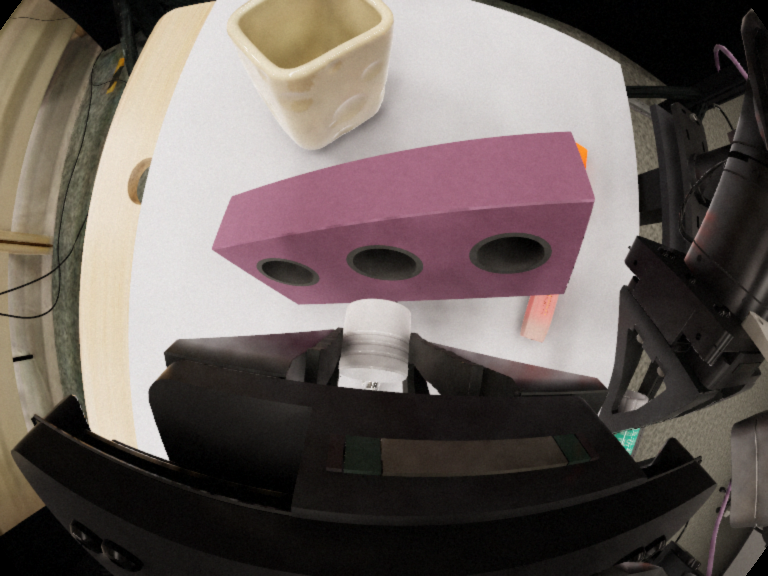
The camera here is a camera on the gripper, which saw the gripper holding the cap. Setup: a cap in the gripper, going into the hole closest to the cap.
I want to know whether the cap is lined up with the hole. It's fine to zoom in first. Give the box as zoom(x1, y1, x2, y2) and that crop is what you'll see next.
zoom(260, 200, 460, 400)
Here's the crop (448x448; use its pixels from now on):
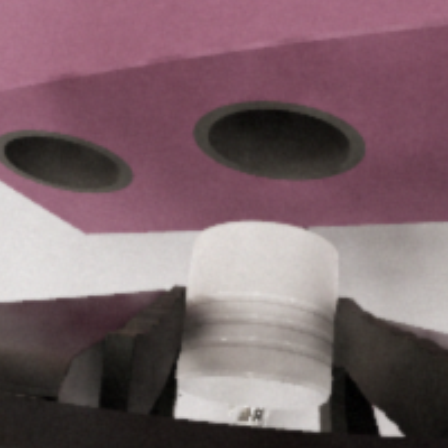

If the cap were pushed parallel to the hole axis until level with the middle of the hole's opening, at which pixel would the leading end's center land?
x=278, y=146

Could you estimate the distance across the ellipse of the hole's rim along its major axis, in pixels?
144 px

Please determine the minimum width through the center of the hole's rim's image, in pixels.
64 px

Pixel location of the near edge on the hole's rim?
x=283, y=110

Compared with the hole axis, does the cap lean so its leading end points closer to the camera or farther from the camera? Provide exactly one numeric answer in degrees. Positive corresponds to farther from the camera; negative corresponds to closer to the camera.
5.2

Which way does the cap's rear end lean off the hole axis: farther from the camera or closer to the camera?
closer

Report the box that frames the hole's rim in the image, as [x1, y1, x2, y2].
[207, 109, 351, 174]

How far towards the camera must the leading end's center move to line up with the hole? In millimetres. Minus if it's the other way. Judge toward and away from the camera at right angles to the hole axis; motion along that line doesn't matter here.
1

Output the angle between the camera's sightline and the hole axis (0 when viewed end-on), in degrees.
63.7 degrees

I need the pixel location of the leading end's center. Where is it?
x=266, y=252

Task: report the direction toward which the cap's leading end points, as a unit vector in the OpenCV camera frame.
[0.08, -0.88, 0.46]

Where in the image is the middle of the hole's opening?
x=279, y=144

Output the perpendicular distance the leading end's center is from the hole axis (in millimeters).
1 mm
